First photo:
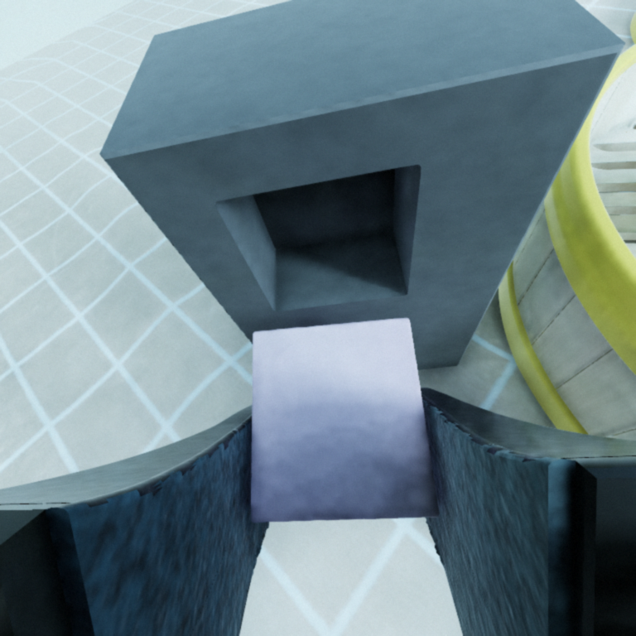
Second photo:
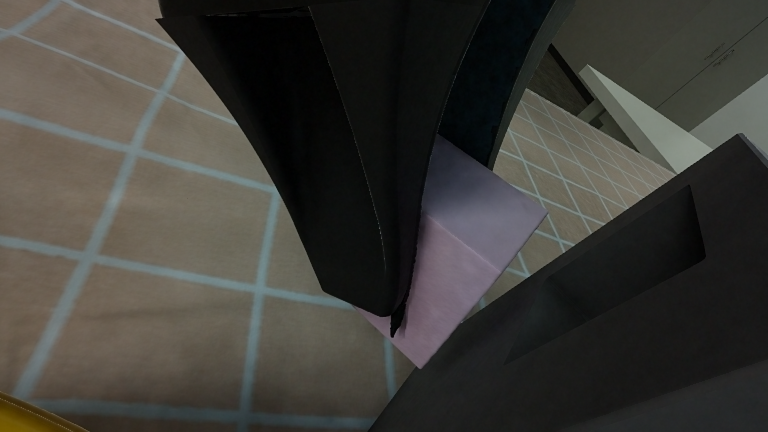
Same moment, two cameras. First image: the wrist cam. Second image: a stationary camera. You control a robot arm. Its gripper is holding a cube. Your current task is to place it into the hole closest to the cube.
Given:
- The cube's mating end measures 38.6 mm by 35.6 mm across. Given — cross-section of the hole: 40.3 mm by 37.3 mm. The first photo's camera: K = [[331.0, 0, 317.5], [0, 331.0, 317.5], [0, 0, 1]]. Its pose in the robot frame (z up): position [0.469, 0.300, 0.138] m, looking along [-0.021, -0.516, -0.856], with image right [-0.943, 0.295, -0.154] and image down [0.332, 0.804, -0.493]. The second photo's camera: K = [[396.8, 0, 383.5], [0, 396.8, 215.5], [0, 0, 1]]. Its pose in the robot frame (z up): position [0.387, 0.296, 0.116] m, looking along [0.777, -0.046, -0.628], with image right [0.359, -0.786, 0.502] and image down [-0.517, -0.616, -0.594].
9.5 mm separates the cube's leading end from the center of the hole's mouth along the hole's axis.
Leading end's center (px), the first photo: (335, 343)
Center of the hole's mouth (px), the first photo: (329, 257)
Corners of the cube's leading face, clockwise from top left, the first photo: (251, 327), (409, 313), (394, 354), (287, 362)
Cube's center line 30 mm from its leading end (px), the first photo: (343, 460)
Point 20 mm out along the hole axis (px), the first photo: (336, 335)
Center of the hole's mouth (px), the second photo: (598, 272)
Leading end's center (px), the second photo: (487, 290)
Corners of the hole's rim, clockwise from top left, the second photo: (544, 279), (689, 183), (707, 258), (502, 366)
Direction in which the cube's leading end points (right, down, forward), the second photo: [0.73, 0.62, -0.28]
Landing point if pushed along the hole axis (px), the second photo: (514, 319)
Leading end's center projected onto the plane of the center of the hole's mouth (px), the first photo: (332, 314)

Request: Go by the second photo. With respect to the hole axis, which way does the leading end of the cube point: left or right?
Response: Right

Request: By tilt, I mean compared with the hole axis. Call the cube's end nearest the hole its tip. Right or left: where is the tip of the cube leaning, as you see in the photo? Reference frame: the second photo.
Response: right

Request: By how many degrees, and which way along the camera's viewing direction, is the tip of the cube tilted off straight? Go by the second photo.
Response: 6.6° toward the camera

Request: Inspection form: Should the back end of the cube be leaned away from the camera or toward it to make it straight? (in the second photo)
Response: The back end should be leaned 6.6° toward the camera.

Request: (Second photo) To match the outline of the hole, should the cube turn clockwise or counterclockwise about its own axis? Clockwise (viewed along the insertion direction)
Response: Counterclockwise

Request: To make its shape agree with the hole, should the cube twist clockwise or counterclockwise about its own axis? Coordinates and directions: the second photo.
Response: Counterclockwise

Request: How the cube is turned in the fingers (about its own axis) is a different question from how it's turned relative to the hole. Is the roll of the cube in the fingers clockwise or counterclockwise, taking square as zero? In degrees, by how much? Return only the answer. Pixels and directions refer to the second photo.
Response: Counterclockwise, 0.6°

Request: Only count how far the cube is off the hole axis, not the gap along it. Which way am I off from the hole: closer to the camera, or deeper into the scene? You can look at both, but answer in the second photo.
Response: Deeper into the scene.

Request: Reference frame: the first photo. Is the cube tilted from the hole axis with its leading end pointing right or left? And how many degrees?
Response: Right, 1.0°
